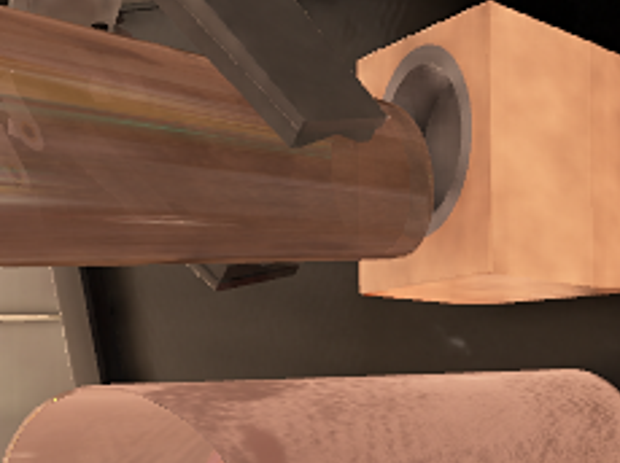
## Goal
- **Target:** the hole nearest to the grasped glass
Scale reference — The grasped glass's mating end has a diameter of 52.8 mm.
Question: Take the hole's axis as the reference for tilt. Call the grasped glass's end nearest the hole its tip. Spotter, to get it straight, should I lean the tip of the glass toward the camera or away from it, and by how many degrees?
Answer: Toward the camera, 4°
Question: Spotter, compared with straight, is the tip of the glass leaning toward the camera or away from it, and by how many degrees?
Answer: Away from the camera, 4°
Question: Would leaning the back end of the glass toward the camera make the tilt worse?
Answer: Yes
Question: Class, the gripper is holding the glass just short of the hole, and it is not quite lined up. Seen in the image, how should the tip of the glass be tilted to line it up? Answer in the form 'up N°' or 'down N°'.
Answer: down 6°
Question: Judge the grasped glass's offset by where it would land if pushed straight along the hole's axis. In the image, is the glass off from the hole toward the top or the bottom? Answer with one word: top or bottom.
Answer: bottom
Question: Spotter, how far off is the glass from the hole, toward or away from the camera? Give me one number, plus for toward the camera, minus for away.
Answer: +10.4 mm
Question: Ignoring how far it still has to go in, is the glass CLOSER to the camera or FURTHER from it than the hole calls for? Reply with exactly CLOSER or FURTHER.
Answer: CLOSER
